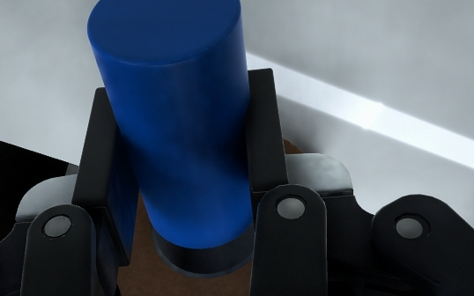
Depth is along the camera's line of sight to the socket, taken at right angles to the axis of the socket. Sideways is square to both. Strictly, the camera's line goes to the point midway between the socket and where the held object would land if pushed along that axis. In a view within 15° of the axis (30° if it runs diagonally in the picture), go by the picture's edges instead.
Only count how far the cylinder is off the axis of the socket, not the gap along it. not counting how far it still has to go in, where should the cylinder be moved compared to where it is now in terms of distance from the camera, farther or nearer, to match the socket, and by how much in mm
nearer, 2.4 mm
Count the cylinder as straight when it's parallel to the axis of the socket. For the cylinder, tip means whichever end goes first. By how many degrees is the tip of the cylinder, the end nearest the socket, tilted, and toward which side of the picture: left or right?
9° to the left
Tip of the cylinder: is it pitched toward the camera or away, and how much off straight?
Toward, 5°
